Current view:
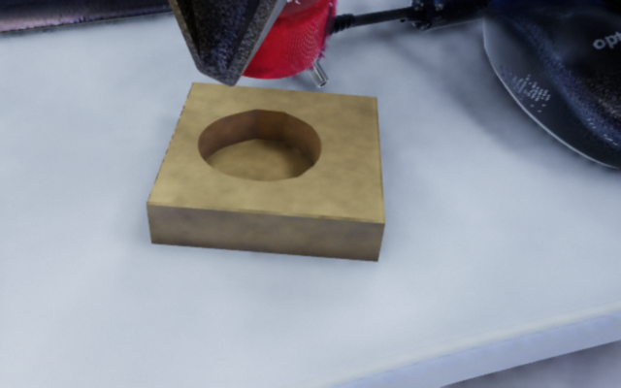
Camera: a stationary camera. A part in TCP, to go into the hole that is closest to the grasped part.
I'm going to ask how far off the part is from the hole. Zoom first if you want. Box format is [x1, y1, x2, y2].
[60, 0, 350, 290]
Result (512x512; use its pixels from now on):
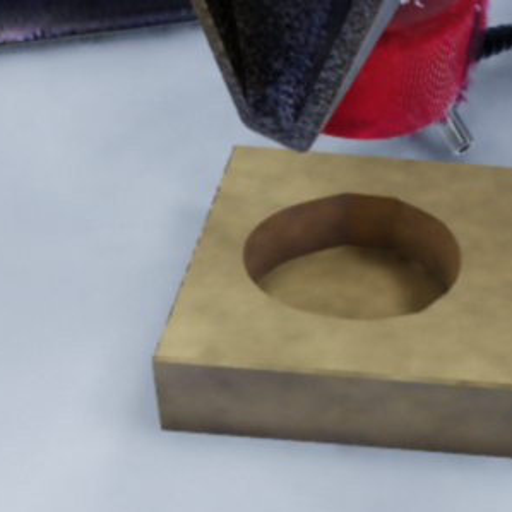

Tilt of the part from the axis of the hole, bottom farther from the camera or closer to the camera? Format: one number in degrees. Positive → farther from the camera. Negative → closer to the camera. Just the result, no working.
11.7

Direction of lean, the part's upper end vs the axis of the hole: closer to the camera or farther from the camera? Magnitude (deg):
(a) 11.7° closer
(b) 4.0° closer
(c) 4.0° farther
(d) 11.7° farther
a

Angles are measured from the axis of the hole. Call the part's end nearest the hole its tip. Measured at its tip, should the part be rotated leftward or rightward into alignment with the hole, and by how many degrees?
Rightward, 5.4°

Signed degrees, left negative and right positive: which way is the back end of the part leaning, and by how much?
+5.4°
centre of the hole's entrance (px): [355, 252]
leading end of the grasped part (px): [358, 72]
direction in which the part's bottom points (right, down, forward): [-0.17, 0.61, 0.77]
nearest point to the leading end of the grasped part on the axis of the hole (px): [359, 74]
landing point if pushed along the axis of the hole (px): [355, 250]
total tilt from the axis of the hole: 12.8°
